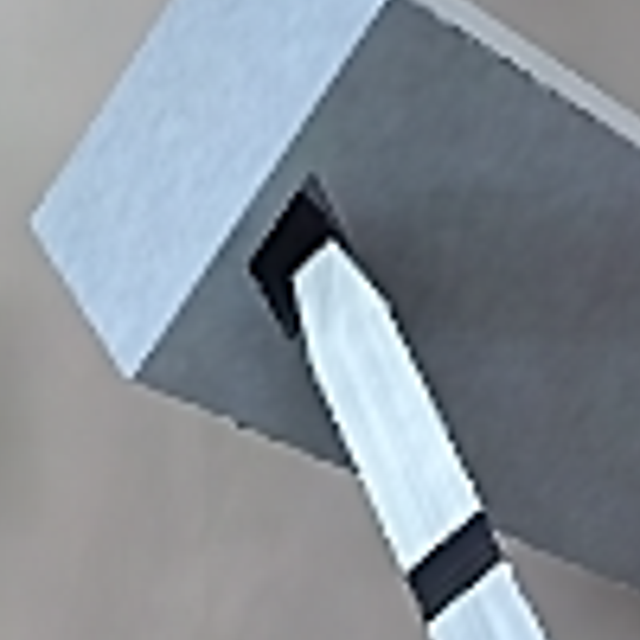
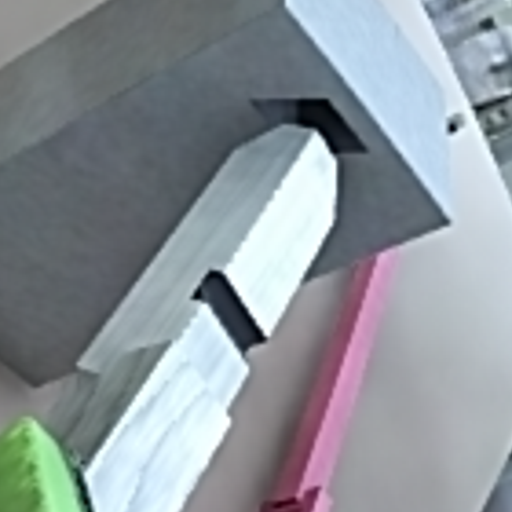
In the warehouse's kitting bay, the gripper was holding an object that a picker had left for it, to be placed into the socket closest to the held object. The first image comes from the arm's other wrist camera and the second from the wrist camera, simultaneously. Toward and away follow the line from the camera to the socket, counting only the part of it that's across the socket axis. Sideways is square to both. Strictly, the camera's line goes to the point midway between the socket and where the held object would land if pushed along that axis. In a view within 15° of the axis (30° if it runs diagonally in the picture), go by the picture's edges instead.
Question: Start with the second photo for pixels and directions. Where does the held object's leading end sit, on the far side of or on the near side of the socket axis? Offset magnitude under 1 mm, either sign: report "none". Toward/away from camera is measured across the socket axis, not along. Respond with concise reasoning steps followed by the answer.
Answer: The second photo: leading end at [311, 143], socket at [310, 126]
The first photo: leading end at [317, 270], socket at [301, 259]
Let g be the gap along the axis, d the offset away from the second photo's camera, and s the offset to the right in the second photo
s ≈ 0.2 mm
In the second photo it looks 2.5 mm out along the axis: 0.63 g + 0.78 d = 2.5
In the first photo it looks 0.5 mm across the axis (right is positive): 0.96 d + 0.27 s = 0.5
Solving: g = 3.4 mm, d = 0.5 mm
So: none
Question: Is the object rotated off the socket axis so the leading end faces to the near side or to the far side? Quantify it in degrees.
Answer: far side, 8°
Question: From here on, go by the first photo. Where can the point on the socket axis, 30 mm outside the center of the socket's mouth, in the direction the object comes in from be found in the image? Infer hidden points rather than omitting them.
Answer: [421, 408]
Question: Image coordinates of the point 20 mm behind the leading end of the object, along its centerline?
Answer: [384, 418]
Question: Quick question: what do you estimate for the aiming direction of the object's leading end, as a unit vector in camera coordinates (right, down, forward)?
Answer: [-0.39, -0.79, 0.47]
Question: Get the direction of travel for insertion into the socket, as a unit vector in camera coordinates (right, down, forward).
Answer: [-0.46, -0.57, 0.68]
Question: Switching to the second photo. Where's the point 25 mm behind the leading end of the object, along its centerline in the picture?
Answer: [250, 238]
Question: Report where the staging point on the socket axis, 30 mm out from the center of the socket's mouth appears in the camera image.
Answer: [300, 272]
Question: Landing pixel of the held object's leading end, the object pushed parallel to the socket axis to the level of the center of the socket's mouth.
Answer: [311, 129]
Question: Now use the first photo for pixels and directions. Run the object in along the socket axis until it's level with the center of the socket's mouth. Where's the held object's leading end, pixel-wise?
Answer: [305, 255]
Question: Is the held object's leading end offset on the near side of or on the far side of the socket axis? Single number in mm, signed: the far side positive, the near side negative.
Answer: -0.1
